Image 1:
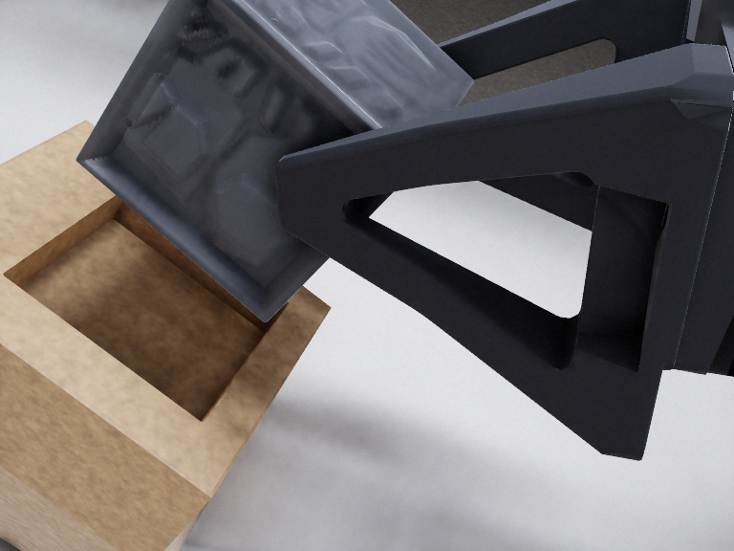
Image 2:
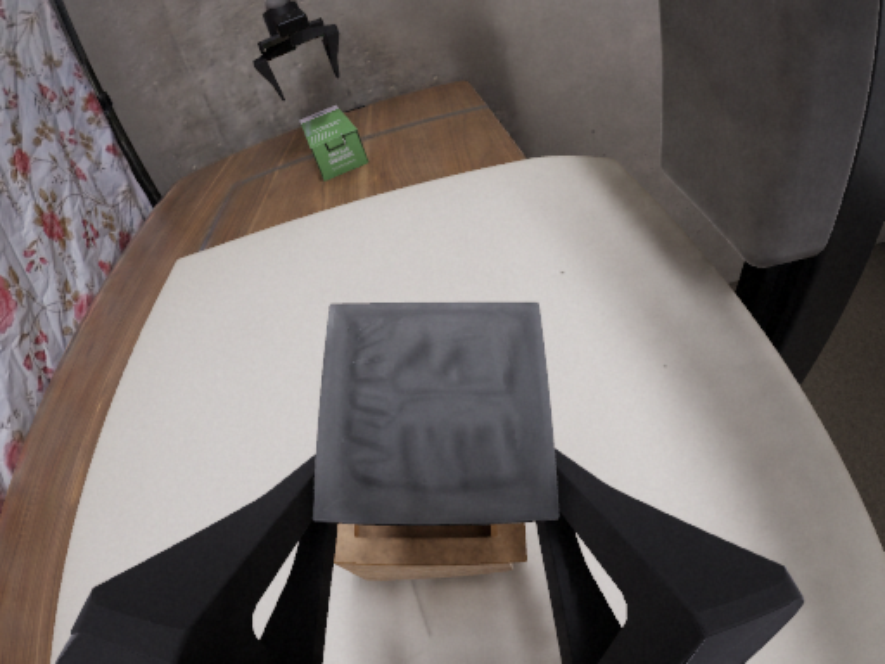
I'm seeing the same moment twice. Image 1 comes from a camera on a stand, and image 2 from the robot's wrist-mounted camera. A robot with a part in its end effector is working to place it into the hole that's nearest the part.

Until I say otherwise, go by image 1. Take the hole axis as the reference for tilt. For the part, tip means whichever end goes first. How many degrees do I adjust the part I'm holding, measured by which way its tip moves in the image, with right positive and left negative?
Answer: 3.9°
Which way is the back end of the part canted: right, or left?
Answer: It's canted right.
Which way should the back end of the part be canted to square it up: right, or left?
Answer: It should be canted left.
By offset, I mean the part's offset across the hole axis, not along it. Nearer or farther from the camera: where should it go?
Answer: nearer
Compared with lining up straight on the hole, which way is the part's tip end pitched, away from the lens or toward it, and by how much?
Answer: Away from the lens, 3.8°
